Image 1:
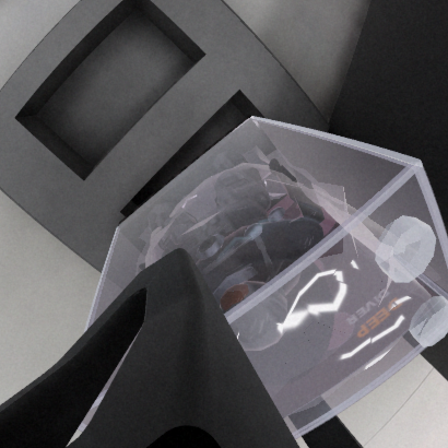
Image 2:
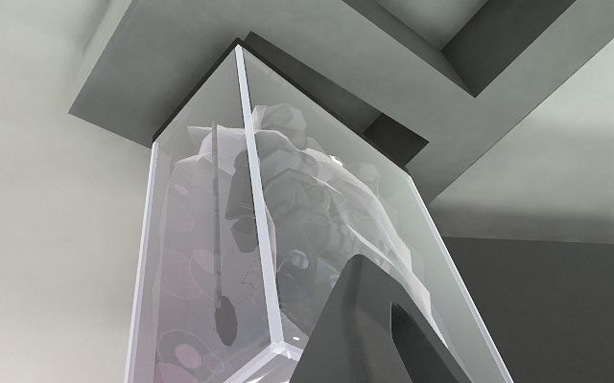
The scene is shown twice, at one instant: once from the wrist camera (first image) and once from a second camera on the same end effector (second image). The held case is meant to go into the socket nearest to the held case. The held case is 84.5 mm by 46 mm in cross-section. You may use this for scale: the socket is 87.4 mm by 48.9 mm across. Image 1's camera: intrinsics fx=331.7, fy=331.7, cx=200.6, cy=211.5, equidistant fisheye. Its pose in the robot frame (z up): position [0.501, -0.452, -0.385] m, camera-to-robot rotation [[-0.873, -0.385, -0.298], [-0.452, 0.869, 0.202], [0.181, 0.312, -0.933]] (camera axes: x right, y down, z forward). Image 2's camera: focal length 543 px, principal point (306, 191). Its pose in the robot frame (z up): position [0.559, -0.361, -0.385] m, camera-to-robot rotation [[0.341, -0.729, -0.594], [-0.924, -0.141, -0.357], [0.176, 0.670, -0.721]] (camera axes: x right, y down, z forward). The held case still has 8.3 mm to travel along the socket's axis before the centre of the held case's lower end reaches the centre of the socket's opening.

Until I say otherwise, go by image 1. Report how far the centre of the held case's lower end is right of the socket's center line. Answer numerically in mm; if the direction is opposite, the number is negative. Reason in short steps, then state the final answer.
Leading end at (210, 204), socket at (211, 182)
Gap along the axis ≈ 8.3 mm
Pushed straight in, it lands at (207, 199)
Its miss has a component of 4.5 px left
Scale that way ≈ 1.88 px/mm
Offset = 4.5 / 1.88 = 2.4 mm
Final answer: -2.4
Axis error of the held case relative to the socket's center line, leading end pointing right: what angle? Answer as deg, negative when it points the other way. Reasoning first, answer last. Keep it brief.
Leading end at (210, 204)
50 mm back along its center line: (229, 246)
If it were straight, that would be at (239, 244)
The difference has a component of 9.7 px left
At about 2.66 px/mm, that's 9.7 / 2.66 = 3.6 mm
Its back end leans asin(3.6 / 50) = 4° that way, so its leading end points right
Final answer: 4
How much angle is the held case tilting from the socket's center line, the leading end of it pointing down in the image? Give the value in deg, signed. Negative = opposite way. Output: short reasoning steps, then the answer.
Leading end at (210, 204)
50 mm back along its center line: (229, 246)
If it were straight, that would be at (239, 244)
The difference has a component of 1.8 px down in the image
At about 2.52 px/mm, that's 1.8 / 2.52 = 0.7 mm
Its back end leans asin(0.7 / 50) = 1° that way, so its leading end points up in the image
Final answer: -1
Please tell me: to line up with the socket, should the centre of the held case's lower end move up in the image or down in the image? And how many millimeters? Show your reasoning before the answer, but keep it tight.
Leading end at (210, 204), socket at (211, 182)
Gap along the axis ≈ 8.3 mm
Pushed straight in, it lands at (207, 199)
Its miss has a component of 16.9 px down in the image
Scale that way ≈ 1.85 px/mm
Offset = 16.9 / 1.85 = 9.1 mm
Final answer: Up, 9.1 mm
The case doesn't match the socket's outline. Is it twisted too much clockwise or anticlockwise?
clockwise
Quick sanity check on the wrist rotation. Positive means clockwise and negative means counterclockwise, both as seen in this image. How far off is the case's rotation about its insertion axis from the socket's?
6°
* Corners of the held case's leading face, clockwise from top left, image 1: (117, 223), (249, 114), (300, 185), (176, 282)
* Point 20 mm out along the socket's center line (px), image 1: (221, 192)
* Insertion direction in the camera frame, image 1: [-0.18, -0.31, 0.93]
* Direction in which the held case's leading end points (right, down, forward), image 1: [-0.11, -0.33, 0.94]
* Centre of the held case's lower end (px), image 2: (288, 153)
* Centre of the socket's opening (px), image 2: (309, 139)
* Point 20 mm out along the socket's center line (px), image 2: (319, 173)
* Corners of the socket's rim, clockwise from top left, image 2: (250, 30), (429, 141), (351, 217), (174, 136)
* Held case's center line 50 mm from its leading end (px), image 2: (309, 248)
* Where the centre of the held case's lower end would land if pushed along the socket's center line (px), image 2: (285, 139)
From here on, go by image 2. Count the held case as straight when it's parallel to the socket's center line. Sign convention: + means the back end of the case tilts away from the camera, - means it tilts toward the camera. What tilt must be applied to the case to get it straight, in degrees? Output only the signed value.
+4
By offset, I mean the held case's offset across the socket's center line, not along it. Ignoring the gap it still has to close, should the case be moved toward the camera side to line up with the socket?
No
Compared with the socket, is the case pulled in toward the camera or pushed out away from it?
Pulled in
